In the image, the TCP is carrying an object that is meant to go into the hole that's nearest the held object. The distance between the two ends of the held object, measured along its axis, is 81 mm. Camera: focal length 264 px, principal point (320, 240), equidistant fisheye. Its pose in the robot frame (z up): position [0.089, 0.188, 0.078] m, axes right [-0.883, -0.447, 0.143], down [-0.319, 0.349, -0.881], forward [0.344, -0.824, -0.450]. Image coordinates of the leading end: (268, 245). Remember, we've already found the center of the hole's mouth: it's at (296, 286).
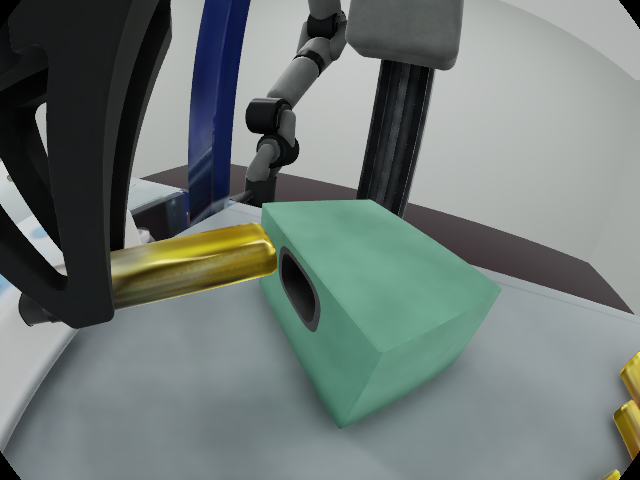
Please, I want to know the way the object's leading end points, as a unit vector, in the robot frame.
[-0.57, -0.81, 0.11]
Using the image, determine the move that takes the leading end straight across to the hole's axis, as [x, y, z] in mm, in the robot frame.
[-6.8, 4.9, -10.9]
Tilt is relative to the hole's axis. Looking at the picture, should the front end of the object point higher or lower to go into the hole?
lower
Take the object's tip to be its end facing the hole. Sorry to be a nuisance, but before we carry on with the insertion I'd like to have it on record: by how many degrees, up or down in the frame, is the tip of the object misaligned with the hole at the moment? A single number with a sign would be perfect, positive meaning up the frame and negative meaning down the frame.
+5°
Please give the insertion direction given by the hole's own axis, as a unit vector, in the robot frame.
[-0.58, -0.81, 0.00]
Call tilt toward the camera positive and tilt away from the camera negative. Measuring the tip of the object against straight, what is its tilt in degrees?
+3°
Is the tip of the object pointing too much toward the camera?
Yes
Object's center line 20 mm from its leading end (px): (202, 259)
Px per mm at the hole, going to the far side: 1.2
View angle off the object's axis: 76°
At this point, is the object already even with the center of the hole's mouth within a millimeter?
No
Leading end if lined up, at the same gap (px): (275, 290)
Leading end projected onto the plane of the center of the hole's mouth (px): (288, 242)
